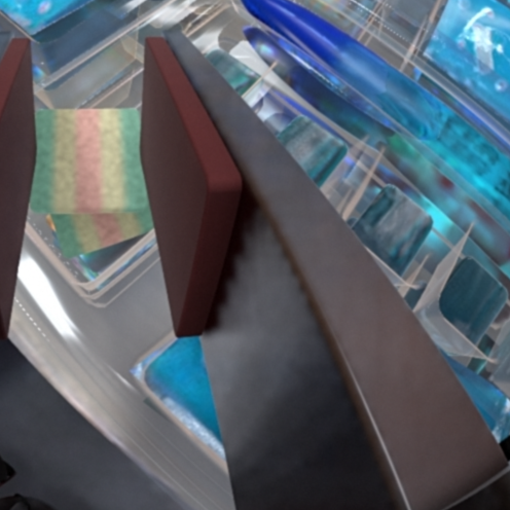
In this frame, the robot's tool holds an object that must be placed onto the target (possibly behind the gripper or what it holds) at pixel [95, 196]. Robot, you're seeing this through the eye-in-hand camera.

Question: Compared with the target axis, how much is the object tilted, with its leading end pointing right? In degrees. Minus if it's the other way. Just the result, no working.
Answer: -5

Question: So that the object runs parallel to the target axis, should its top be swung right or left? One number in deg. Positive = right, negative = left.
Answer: -5

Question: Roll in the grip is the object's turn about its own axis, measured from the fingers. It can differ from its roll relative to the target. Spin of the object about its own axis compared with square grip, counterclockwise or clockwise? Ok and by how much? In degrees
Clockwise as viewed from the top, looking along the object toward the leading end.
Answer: 0 degrees

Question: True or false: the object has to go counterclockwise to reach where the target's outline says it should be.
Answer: True.

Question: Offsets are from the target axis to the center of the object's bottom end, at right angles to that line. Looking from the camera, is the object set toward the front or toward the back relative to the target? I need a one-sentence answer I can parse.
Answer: It is set toward the back.

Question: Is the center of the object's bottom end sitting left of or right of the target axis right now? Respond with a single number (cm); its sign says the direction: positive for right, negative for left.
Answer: -0.03

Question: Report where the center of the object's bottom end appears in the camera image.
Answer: (88, 162)

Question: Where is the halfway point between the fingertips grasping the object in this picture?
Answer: (87, 99)

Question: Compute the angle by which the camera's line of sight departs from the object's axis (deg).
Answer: 29

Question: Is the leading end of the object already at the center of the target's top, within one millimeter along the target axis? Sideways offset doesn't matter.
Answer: no

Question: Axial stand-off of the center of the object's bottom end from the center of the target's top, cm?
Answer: 1.25 cm

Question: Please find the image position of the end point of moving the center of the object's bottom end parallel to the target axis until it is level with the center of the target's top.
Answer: (93, 188)
